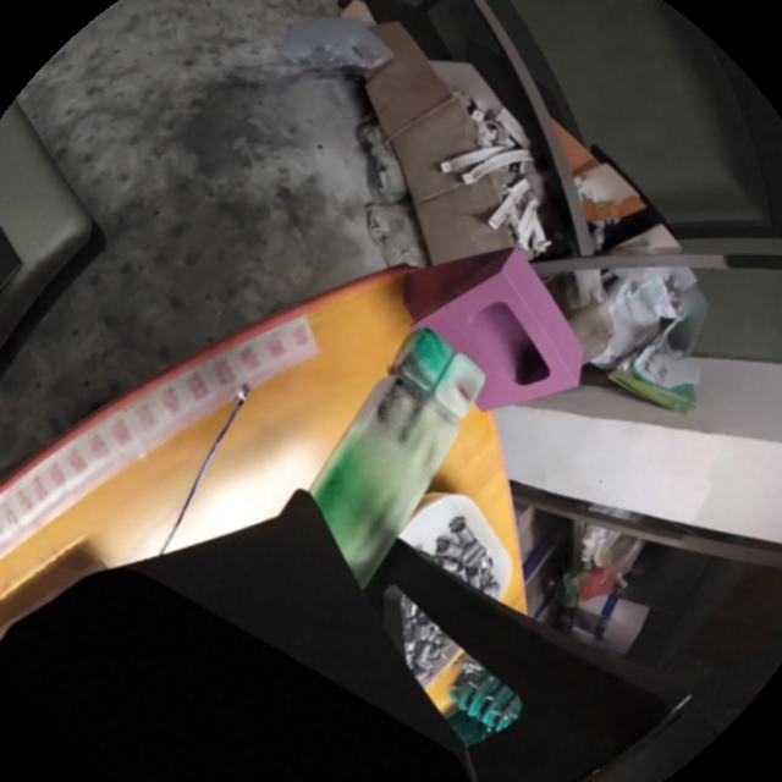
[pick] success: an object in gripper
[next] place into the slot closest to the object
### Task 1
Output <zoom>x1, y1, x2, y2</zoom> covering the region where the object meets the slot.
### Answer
<zoom>250, 170, 650, 570</zoom>
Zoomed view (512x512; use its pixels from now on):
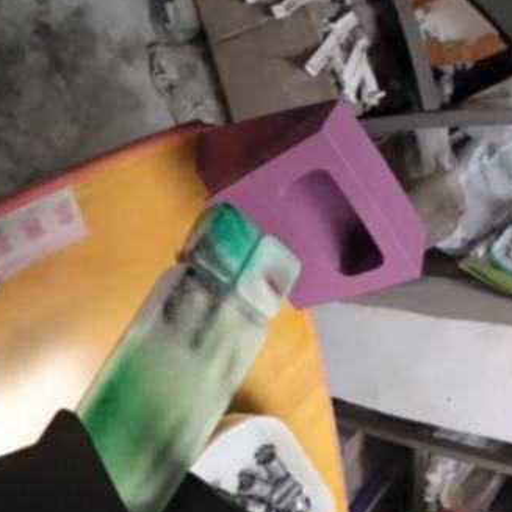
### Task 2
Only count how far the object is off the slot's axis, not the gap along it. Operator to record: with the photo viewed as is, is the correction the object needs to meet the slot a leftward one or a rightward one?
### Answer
Rightward
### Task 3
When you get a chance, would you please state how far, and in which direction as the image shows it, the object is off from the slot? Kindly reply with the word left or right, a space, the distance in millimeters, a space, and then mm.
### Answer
left 15 mm
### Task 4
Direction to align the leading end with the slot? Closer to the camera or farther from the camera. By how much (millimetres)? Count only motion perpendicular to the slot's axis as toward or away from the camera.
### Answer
Closer, 4 mm
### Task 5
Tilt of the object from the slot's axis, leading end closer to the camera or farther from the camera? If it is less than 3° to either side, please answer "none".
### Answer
Closer
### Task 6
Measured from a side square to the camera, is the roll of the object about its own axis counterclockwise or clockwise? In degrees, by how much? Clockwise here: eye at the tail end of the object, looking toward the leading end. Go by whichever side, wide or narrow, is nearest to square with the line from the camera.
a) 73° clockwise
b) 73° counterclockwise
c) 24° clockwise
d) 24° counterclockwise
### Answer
c
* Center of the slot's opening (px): (334, 227)
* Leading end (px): (258, 232)
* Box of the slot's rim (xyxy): [275, 164, 390, 279]
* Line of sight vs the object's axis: 64°
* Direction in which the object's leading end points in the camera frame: [0.52, -0.82, 0.25]
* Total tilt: 20°
